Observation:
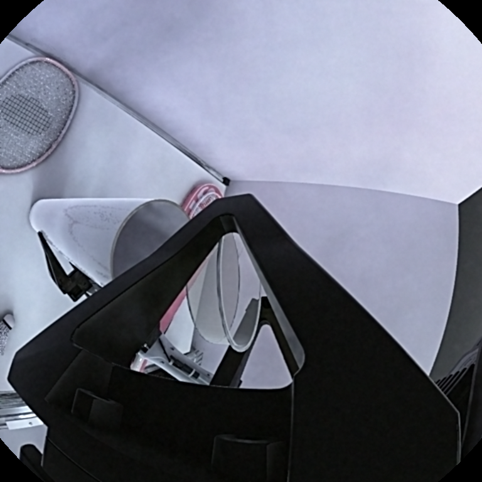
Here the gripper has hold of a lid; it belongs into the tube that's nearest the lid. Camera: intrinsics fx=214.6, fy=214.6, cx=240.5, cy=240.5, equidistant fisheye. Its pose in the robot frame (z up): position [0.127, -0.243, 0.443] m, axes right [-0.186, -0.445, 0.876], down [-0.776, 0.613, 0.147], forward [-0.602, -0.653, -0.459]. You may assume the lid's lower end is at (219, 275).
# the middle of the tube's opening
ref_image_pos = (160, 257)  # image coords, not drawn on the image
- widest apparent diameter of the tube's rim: 109 px
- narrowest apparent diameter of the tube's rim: 80 px
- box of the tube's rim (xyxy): [113, 202, 195, 309]
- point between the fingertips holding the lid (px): (254, 263)
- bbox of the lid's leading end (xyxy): [184, 208, 238, 343]
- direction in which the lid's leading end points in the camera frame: [-0.96, 0.06, 0.27]
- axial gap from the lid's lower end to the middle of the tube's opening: 40.3 mm
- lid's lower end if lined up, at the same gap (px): (219, 274)
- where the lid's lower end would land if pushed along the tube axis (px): (161, 258)

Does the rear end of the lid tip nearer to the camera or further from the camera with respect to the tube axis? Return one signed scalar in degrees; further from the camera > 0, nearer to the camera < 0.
8

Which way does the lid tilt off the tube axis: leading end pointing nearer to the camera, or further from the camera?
nearer

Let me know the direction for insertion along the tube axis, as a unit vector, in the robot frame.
[0.00, 0.00, -1.00]

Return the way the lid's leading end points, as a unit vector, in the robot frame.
[-0.03, 0.28, -0.96]

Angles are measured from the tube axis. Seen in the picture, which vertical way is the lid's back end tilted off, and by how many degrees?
Up, 15°

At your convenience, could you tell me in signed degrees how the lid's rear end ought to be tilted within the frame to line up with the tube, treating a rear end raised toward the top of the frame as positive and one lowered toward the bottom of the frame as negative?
-15°

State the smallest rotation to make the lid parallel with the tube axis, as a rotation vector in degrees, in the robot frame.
[-17, -2, 0]
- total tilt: 17 degrees
